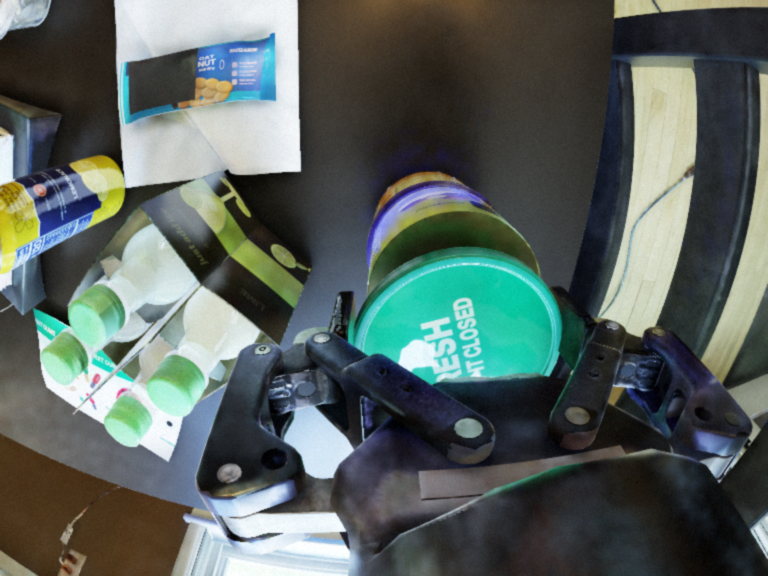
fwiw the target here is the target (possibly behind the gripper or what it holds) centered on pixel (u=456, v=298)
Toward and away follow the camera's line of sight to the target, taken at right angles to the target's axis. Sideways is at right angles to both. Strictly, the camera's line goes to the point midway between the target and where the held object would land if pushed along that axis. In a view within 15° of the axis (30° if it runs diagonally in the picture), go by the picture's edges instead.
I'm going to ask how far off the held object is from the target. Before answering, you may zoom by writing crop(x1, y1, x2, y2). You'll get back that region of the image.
crop(330, 130, 670, 470)
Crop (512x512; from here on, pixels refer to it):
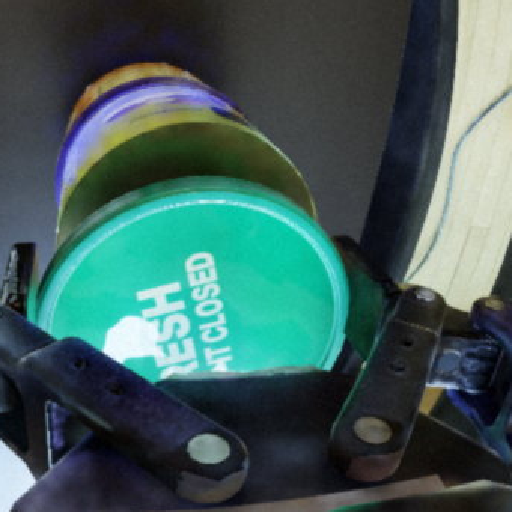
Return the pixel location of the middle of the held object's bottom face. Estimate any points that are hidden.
[193, 327]
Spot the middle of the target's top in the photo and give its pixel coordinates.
[190, 253]
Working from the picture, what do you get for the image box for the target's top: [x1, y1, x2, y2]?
[55, 121, 315, 360]
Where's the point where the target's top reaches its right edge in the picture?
[314, 211]
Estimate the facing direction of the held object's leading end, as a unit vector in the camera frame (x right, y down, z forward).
[0.00, -0.43, 0.90]
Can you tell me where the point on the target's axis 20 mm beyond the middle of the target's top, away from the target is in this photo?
[201, 285]
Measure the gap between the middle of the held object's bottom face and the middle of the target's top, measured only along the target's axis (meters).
0.0271 m
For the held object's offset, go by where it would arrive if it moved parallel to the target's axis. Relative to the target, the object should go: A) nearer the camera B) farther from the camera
A
